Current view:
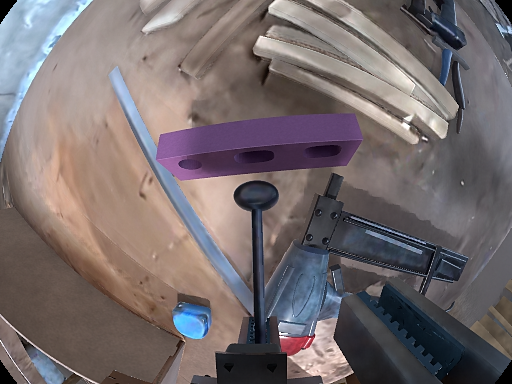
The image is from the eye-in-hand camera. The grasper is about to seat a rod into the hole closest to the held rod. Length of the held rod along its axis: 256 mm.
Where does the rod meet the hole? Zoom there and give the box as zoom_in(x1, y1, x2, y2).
zoom_in(150, 134, 400, 384)
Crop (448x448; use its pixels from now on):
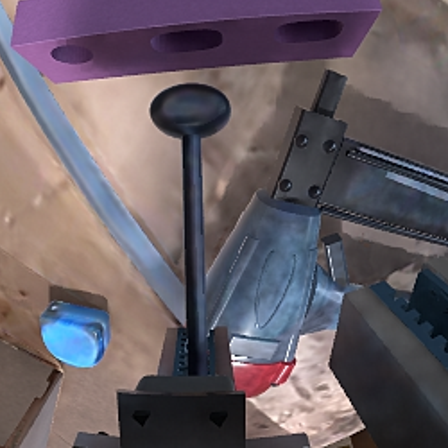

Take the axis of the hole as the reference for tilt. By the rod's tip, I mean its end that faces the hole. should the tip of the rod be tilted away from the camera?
no

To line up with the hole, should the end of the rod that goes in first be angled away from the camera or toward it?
toward

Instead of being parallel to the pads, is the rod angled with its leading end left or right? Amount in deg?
0.0°

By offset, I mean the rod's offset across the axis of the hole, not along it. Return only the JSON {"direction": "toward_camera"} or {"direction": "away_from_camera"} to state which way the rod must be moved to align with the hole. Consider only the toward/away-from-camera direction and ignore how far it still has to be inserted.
{"direction": "away_from_camera"}

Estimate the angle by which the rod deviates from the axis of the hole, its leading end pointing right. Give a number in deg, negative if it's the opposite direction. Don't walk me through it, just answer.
1.5

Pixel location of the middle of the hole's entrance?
(186, 41)

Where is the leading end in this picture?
(189, 87)

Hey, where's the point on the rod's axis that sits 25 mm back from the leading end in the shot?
(190, 135)

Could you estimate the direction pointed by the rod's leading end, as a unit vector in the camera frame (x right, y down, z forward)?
[-0.02, -0.93, 0.37]

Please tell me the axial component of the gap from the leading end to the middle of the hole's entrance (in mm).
32.0

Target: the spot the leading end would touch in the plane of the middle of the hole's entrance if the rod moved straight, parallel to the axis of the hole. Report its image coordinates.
(186, 30)

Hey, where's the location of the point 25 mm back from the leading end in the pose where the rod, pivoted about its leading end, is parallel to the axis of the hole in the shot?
(191, 136)
